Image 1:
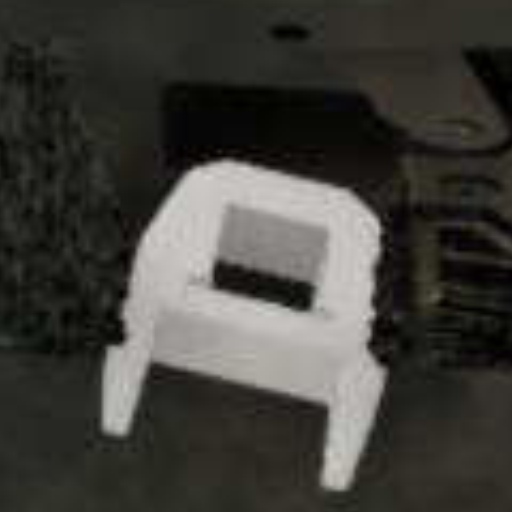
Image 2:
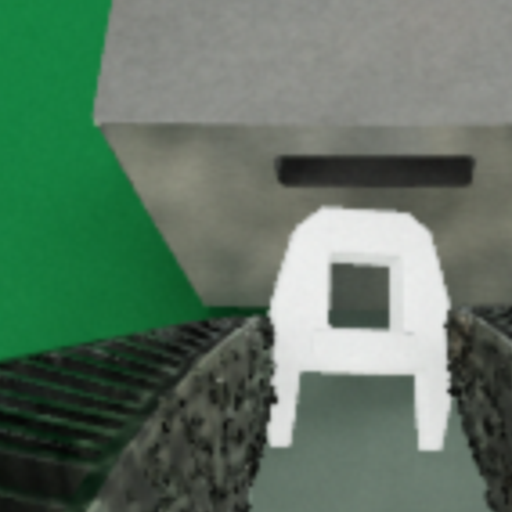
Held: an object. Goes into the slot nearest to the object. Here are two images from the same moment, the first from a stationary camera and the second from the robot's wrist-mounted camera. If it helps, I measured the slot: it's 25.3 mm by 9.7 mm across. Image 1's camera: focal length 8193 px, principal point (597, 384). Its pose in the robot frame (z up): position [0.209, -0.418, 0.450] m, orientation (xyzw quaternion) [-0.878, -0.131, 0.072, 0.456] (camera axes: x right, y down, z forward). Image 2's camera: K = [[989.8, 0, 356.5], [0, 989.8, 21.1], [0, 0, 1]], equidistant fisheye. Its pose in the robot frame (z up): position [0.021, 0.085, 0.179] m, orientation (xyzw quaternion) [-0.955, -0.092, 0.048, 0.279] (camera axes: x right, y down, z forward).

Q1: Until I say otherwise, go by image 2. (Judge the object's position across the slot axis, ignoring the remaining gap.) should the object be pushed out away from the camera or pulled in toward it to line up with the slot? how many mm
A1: pulled in toward the camera, 3.8 mm

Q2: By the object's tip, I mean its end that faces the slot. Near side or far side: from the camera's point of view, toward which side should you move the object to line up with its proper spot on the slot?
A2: Near side

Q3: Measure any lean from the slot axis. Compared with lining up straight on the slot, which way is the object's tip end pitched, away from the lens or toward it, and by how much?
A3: Toward the lens, 7°

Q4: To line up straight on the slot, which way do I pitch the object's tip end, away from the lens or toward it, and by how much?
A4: Away from the lens, 7°

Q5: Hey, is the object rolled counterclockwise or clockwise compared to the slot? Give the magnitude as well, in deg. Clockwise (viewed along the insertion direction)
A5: 15 degrees clockwise

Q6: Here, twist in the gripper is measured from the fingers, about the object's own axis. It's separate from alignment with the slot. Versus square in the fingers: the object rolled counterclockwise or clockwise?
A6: clockwise

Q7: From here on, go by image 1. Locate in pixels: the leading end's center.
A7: (281, 200)

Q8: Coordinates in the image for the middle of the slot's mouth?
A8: (307, 136)

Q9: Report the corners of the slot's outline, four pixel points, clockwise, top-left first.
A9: (159, 80), (452, 97), (453, 192), (163, 174)

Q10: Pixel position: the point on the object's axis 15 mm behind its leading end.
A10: (256, 316)

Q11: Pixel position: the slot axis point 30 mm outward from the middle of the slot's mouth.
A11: (255, 334)

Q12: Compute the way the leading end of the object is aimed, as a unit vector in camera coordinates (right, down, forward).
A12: [0.11, -0.67, 0.73]

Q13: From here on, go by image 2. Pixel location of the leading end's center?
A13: (361, 215)

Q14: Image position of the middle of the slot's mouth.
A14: (374, 172)

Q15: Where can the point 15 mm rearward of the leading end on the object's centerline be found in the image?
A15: (359, 330)

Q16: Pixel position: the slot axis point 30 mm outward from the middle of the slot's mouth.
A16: (371, 405)

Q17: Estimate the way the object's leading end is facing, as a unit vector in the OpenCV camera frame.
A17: [0.01, -0.90, 0.43]

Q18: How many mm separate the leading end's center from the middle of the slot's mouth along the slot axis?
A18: 4.5 mm

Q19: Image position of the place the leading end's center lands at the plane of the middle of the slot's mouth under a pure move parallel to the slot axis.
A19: (361, 183)

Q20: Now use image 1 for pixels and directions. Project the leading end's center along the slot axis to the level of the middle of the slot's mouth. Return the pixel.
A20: (288, 171)

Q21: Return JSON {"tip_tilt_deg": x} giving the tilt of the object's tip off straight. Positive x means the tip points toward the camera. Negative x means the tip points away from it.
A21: {"tip_tilt_deg": 7}
